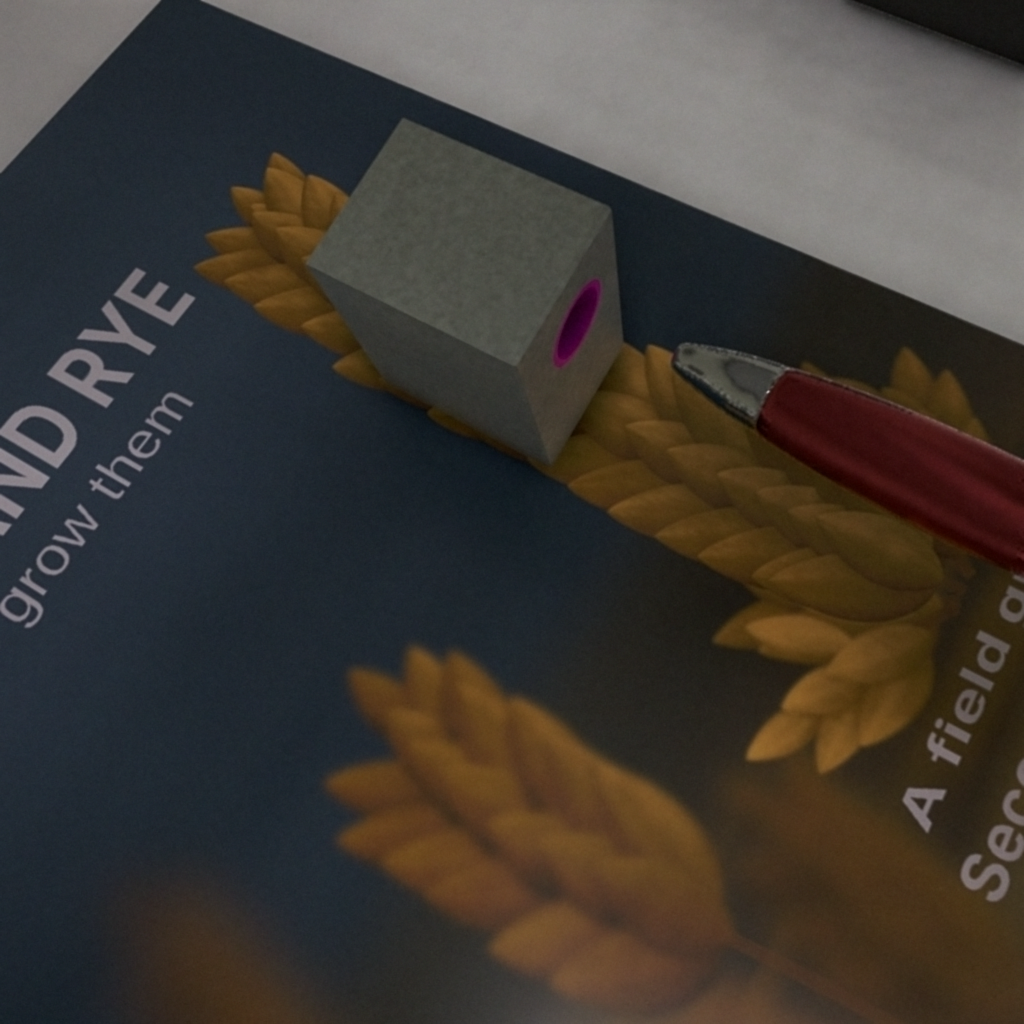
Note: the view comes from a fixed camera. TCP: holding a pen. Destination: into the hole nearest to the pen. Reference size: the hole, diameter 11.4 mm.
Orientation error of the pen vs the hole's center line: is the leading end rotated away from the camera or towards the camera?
Away

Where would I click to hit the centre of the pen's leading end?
[677, 355]

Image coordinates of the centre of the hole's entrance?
[577, 323]

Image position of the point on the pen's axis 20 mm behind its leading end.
[806, 417]

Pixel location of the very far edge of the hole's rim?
[587, 328]

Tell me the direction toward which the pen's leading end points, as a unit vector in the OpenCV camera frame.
[-0.78, -0.47, 0.41]

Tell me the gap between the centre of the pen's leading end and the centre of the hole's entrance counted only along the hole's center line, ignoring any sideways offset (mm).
15.4

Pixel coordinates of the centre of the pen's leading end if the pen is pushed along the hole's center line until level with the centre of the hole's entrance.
[581, 310]
